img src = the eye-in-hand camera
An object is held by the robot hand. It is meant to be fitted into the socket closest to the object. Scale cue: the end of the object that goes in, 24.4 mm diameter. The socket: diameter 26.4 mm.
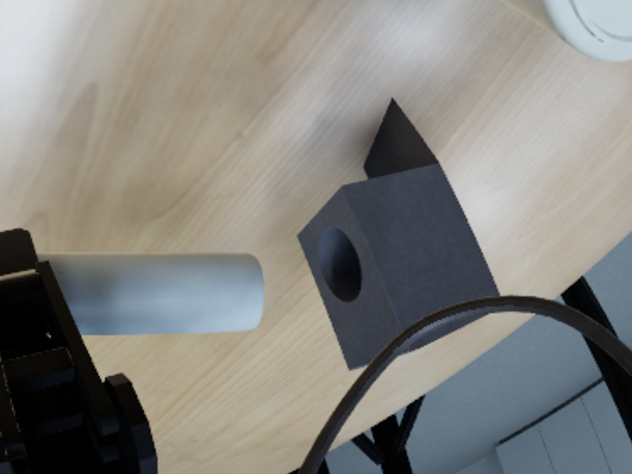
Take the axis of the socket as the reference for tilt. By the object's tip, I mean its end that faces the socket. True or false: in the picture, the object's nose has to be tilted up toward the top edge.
True
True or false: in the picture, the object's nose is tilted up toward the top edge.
False
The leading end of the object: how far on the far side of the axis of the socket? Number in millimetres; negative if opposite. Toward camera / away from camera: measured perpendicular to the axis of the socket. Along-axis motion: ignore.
-1.1
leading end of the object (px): (252,291)
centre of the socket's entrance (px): (338,264)
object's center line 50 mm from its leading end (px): (89,294)
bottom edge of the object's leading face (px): (254,329)
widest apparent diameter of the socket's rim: 78 px
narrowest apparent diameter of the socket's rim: 39 px
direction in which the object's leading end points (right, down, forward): [0.98, 0.00, 0.22]
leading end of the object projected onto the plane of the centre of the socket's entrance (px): (340,264)
